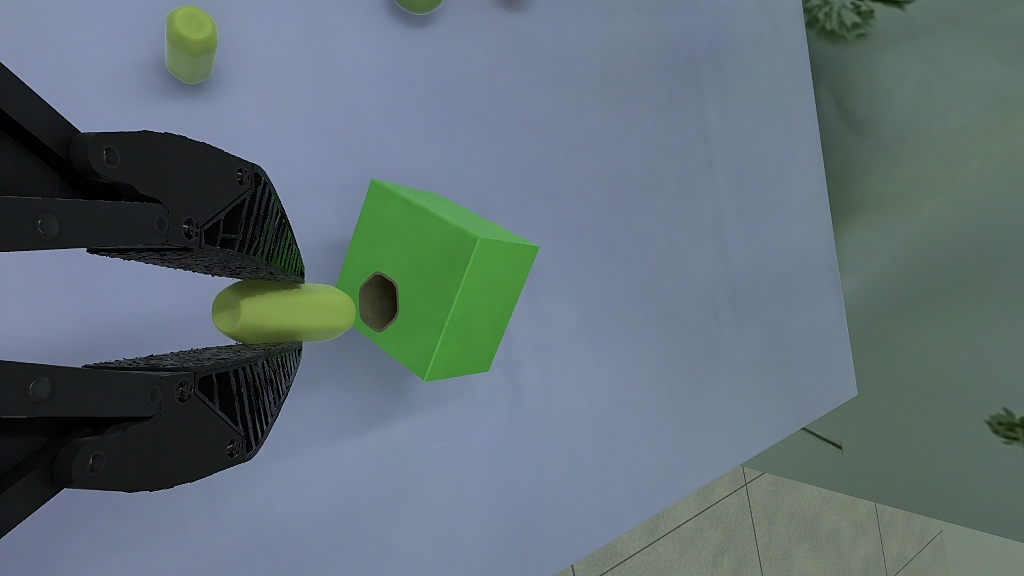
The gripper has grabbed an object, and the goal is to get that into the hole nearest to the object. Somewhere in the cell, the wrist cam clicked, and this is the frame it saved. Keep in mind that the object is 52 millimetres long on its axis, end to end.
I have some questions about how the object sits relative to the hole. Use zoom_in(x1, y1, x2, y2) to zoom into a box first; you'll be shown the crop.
zoom_in(130, 220, 450, 540)
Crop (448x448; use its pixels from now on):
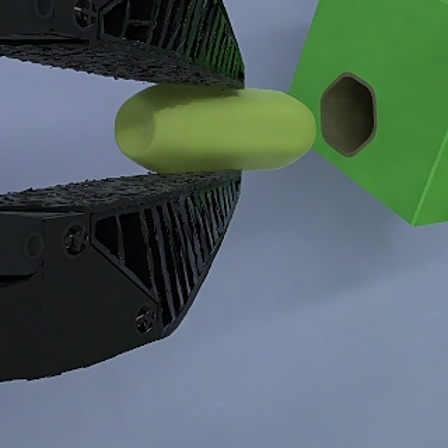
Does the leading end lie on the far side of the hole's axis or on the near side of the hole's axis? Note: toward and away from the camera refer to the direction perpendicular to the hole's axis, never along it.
Near side
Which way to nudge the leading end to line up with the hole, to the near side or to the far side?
Far side
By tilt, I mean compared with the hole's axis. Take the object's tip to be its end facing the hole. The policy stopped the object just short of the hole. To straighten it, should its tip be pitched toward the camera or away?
Its tip should be pitched toward the camera.
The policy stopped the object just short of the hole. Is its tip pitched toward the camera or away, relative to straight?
Its tip is pitched away from the camera.
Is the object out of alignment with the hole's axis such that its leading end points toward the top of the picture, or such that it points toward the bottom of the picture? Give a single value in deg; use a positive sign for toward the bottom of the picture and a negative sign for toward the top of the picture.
1
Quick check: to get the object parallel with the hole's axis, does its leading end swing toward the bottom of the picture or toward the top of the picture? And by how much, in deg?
Up, 1°
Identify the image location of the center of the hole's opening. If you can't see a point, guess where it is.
(347, 114)
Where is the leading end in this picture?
(297, 130)
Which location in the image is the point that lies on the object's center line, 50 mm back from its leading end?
(143, 127)
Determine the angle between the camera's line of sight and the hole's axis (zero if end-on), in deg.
47°
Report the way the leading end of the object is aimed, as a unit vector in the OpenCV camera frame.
[0.40, 0.05, 0.92]
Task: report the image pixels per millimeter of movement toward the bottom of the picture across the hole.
3.3
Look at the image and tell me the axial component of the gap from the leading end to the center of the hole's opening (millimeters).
25.3 mm
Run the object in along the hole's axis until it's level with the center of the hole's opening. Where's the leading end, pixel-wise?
(365, 128)
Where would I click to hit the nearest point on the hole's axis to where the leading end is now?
(279, 114)
